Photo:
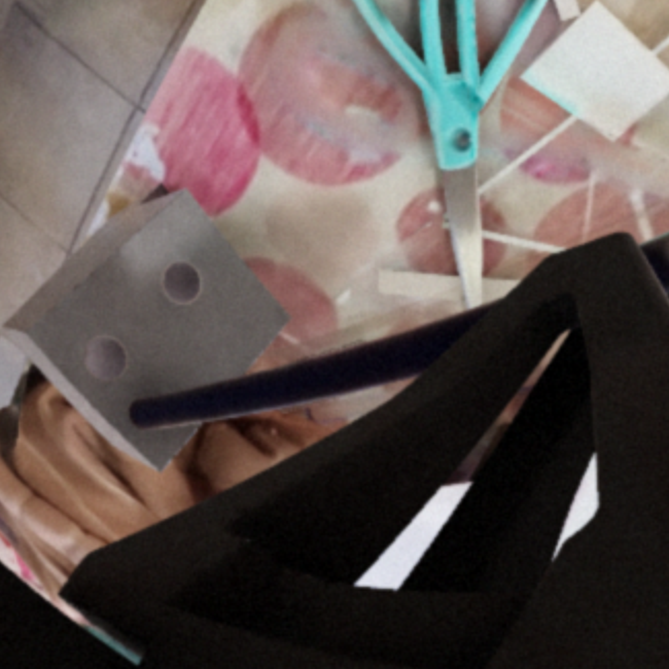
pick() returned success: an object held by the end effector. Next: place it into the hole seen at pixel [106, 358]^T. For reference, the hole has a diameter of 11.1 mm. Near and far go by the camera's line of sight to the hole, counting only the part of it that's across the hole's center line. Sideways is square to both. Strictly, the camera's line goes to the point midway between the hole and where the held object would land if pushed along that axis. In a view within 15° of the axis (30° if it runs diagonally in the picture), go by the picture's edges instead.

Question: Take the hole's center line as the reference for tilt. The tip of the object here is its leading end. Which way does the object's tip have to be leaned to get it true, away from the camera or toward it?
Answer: Away
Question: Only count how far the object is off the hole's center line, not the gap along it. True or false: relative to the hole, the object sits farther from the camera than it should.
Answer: True
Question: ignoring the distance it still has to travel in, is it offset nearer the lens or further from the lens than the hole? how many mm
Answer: further from the lens, 11.3 mm
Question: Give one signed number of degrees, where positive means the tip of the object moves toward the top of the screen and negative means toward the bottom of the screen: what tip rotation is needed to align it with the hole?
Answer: 15.7
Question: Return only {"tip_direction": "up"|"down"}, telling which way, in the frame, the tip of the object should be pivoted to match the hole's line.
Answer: {"tip_direction": "up"}
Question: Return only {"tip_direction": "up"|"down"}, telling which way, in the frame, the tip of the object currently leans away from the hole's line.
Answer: {"tip_direction": "down"}
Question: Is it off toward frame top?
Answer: No
